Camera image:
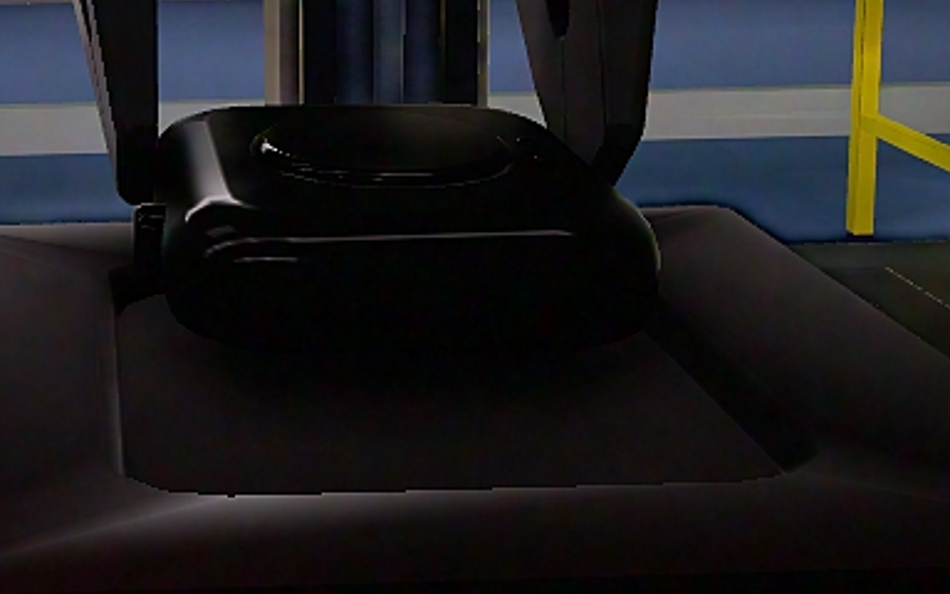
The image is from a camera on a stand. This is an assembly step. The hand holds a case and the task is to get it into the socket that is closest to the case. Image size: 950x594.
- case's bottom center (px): [378, 265]
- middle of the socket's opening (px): [405, 345]
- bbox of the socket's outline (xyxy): [95, 241, 867, 499]
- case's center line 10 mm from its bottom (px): [380, 154]
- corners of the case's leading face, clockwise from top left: [150, 195], [528, 191], [685, 359], [174, 364]
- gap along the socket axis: 1.2 mm
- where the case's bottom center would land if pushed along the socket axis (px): [378, 278]
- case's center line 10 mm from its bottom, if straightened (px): [378, 154]

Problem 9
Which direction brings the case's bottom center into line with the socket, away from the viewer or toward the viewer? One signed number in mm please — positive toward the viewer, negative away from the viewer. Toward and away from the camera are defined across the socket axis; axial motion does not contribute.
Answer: 16.8

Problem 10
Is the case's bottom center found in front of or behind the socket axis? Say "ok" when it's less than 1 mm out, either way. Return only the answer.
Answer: behind

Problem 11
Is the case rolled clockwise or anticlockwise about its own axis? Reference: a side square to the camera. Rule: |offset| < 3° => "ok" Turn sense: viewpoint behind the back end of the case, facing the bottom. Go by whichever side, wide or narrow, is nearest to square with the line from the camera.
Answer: anticlockwise

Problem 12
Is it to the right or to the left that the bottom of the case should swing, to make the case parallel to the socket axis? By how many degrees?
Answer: right, 1°

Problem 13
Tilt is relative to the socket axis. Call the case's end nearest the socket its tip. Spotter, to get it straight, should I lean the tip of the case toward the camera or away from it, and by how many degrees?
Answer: Toward the camera, 2°

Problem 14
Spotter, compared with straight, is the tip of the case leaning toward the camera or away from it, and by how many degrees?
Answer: Away from the camera, 2°

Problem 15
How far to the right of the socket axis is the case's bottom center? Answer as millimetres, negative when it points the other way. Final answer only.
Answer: -2.2

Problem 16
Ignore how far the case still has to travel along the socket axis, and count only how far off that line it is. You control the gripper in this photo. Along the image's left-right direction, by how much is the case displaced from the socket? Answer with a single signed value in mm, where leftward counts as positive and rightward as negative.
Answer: +2.2 mm
